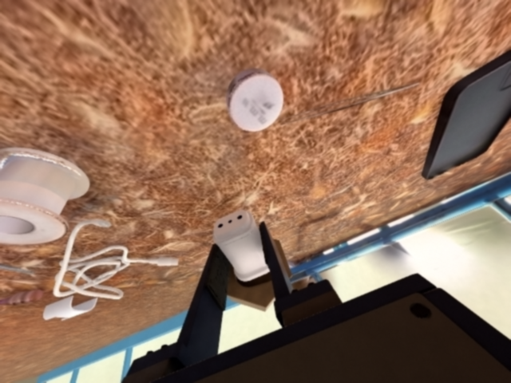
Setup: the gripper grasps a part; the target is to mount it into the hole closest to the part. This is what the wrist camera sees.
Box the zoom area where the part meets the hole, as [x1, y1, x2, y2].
[200, 190, 330, 320]
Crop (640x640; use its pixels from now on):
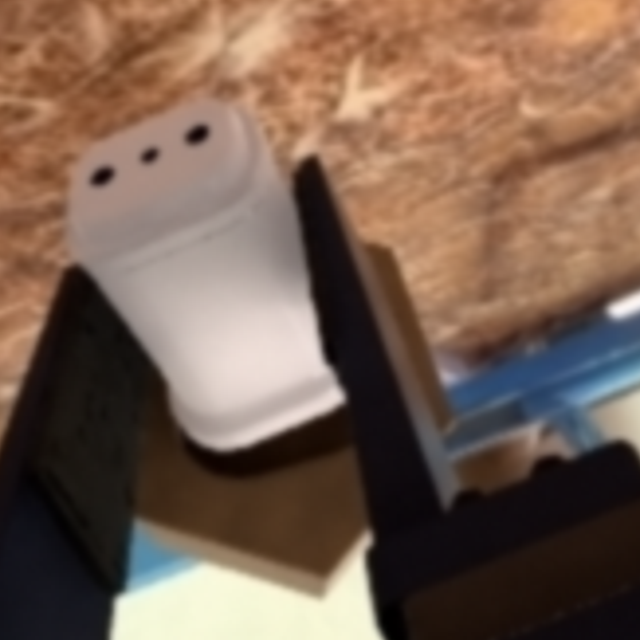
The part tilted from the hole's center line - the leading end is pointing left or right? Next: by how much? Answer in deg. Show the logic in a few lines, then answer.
Leading end at (274, 355)
50 mm back along its center line: (173, 192)
If it were straight, that would be at (267, 255)
The difference has a component of 94.8 px left
At about 5.86 px/mm, that's 94.8 / 5.86 = 16.2 mm
Its rear end leans asin(16.2 / 50) = 19° that way, so its leading end points right
Answer: right, 19 degrees
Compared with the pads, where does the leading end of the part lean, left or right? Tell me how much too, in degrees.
left, 3 degrees
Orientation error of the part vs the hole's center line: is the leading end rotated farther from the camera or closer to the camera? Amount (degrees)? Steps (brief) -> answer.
Leading end at (274, 355)
50 mm back along its center line: (173, 192)
If it were straight, that would be at (267, 255)
The difference has a component of 83.1 px farther from the camera
At about 5.43 px/mm, that's 83.1 / 5.43 = 15.3 mm
Its rear end leans asin(15.3 / 50) = 18° that way, so its leading end points closer to the camera
Answer: closer, 18 degrees
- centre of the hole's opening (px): (274, 369)
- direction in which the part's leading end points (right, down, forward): [0.36, 0.79, 0.50]
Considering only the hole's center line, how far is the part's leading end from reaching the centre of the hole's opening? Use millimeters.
Can't tell exactly from this far: about 0 to 18 mm. A closer look would settle it.
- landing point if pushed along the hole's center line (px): (275, 370)
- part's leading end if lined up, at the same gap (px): (273, 354)
